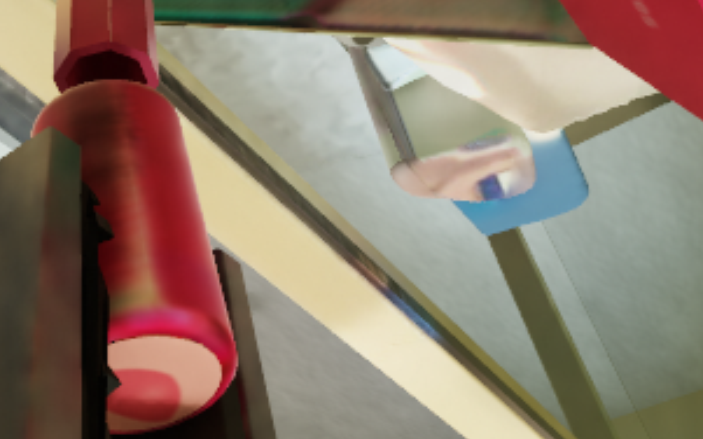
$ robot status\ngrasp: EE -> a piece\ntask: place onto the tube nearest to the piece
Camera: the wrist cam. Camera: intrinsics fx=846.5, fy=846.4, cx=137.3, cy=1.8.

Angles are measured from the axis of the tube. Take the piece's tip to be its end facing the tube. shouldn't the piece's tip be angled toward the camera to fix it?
yes
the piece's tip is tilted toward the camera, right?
no
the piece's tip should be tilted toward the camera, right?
yes
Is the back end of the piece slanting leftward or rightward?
It slants rightward.
